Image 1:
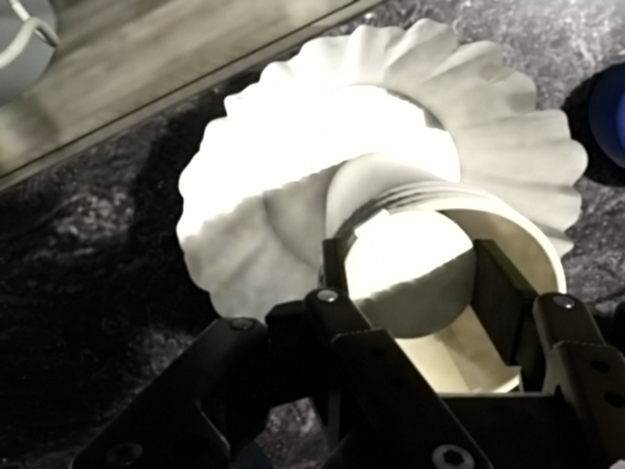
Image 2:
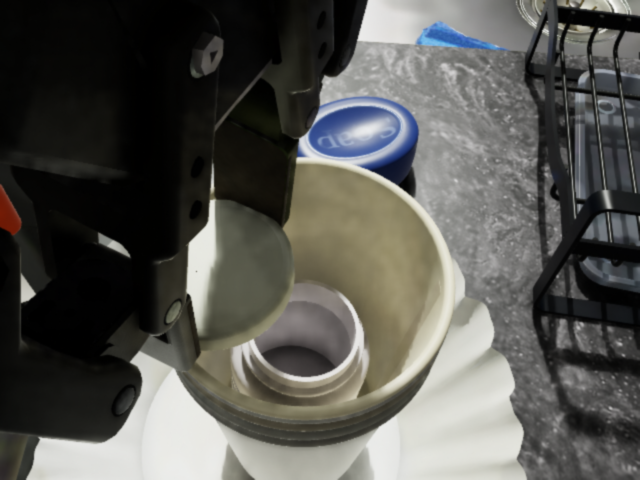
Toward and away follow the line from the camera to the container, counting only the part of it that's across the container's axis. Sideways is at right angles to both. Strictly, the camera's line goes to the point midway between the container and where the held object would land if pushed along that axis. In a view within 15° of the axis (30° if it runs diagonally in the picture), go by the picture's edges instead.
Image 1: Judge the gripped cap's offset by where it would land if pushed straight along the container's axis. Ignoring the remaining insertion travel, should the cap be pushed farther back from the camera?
Yes.

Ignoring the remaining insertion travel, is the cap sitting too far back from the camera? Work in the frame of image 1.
No.

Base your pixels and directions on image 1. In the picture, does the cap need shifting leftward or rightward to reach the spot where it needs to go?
It needs shifting rightward.

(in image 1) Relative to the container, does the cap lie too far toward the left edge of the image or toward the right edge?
It lies too far toward the left edge.

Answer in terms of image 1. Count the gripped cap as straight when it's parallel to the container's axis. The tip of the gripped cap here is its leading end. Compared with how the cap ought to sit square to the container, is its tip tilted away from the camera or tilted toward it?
Away from the camera

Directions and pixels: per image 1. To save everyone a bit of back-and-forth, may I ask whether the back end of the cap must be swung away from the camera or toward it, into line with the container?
Away

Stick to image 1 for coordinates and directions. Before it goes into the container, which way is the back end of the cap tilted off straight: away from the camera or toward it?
The back end is tilted 3° toward the camera.
